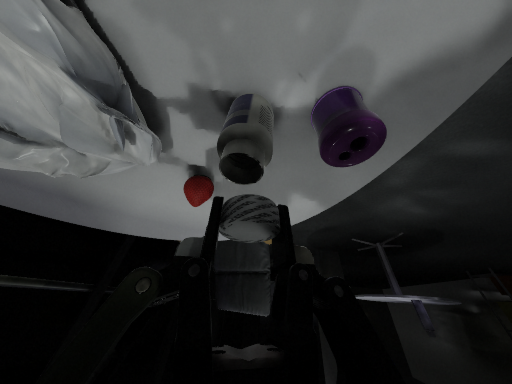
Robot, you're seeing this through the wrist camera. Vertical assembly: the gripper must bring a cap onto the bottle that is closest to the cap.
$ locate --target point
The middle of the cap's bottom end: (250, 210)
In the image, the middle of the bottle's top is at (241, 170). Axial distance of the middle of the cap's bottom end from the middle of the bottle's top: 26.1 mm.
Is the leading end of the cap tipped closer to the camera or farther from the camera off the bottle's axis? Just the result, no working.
farther
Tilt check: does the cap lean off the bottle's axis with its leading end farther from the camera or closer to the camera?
farther
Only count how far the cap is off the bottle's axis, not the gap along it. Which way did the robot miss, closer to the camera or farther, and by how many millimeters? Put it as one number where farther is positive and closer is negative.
+11 mm
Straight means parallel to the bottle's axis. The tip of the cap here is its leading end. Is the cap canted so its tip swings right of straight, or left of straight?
Left
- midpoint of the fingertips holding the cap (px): (250, 205)
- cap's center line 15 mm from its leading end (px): (249, 230)
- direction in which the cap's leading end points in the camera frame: [0.01, -0.78, 0.62]
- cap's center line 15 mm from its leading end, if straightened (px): (247, 230)
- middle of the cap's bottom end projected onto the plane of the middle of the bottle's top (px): (253, 182)
